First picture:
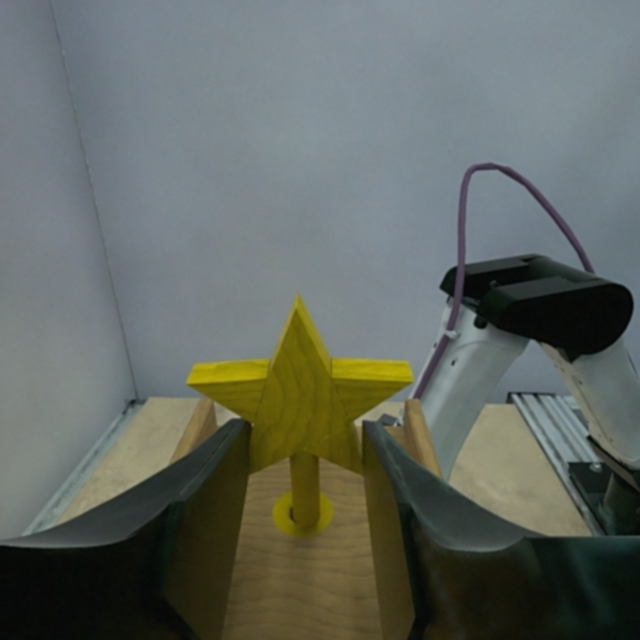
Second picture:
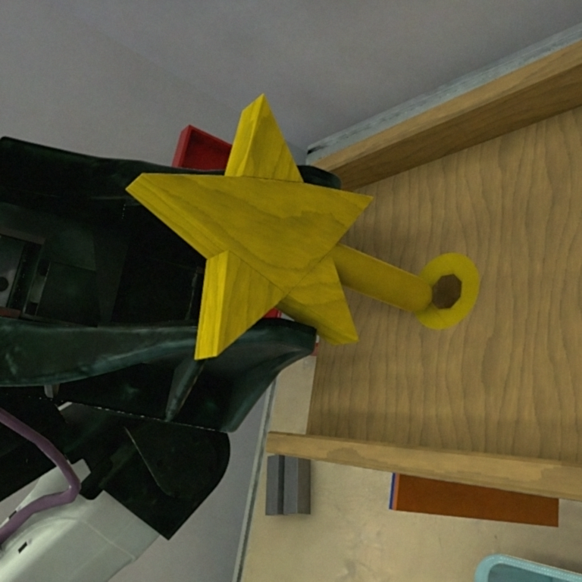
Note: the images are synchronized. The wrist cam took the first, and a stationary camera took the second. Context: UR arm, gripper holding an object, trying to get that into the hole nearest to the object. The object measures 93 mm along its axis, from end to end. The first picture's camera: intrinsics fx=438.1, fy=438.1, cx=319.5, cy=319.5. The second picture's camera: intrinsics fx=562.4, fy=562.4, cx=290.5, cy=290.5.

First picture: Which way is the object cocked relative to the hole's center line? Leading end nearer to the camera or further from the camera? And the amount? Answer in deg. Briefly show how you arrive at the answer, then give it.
Leading end at (307, 519)
50 mm back along its center line: (302, 417)
If it were straight, that would be at (303, 410)
The difference has a component of 6.9 px nearer to the camera
At about 1.81 px/mm, that's 6.9 / 1.81 = 3.8 mm
Its back end leans asin(3.8 / 50) = 4° that way, so its leading end points further from the camera
Final answer: Further, 4 degrees
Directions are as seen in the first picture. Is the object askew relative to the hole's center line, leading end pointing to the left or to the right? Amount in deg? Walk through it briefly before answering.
Leading end at (307, 519)
50 mm back along its center line: (302, 417)
If it were straight, that would be at (303, 410)
The difference has a component of 1.0 px to the left
At about 3.03 px/mm, that's 1.0 / 3.03 = 0.3 mm
Its back end leans asin(0.3 / 50) = 0° that way
Final answer: 0 degrees
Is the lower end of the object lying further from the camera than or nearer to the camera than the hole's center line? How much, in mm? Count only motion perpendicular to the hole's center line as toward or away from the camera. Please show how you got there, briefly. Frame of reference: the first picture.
The first picture: leading end at (307, 519), hole at (302, 511)
The second picture: leading end at (422, 297), hole at (443, 290)
Let g be the gap along the axis, d the offset away from the first picture's camera, and s the offset to the right in the first picture
s ≈ 1.6 mm
In the first picture it looks -3.0 mm out along the axis: 0.68 g + 0.74 d = -3.0
In the second picture it looks 4.6 mm out along the axis: 0.65 g - 0.63 d - 0.42 s = 4.6
Solving: g = 2.2 mm, d = -6.1 mm
Final answer: Nearer, 6.1 mm
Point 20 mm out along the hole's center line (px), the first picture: (301, 471)
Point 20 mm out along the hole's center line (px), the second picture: (400, 269)
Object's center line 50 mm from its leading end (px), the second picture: (290, 244)
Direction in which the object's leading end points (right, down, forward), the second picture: [0.81, 0.28, 0.52]
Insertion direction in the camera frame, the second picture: [0.76, 0.29, 0.58]
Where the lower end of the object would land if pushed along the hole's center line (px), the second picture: (427, 299)
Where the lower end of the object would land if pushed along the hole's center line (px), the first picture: (307, 523)
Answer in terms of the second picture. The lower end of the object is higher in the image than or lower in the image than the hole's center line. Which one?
Lower
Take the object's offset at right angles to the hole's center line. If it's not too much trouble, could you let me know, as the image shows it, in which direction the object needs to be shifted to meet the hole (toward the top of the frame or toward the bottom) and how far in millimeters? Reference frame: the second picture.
Toward the top of the frame, 4.7 mm
